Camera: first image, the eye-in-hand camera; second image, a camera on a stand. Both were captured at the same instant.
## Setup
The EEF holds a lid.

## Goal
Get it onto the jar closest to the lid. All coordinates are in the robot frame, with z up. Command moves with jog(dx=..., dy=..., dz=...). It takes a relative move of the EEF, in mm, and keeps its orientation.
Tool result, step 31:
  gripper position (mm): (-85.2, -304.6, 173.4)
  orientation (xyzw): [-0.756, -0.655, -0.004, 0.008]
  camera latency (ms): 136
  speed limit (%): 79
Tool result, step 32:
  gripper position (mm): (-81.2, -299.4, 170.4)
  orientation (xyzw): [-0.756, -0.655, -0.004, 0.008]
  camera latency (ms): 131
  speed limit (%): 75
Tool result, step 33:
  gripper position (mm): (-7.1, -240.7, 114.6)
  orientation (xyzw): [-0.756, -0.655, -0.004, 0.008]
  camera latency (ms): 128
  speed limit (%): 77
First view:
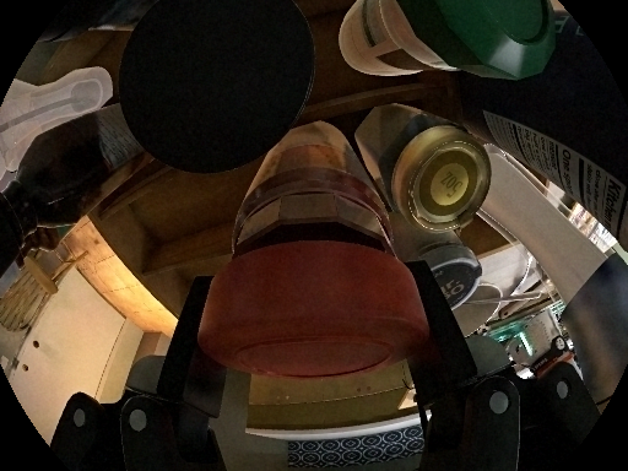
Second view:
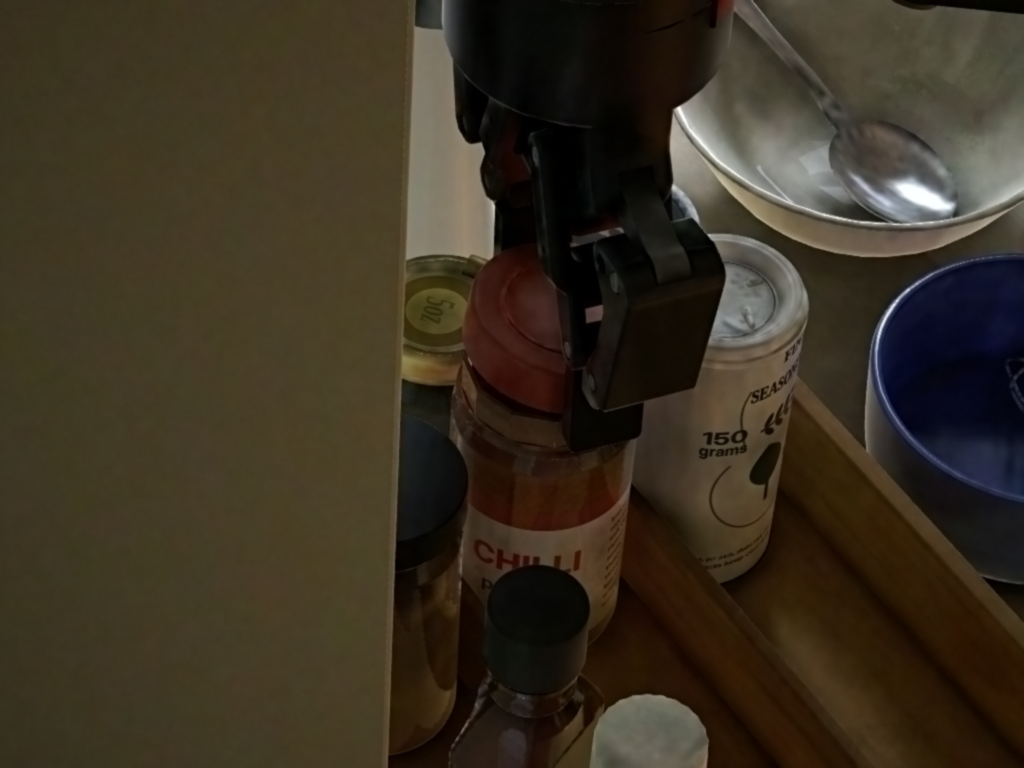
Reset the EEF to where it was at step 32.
jog(dx=-74.1, dy=-58.7, dz=55.8)
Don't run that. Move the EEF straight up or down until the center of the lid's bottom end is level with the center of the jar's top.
jog(dx=0.0, dy=0.0, dz=-5.0)
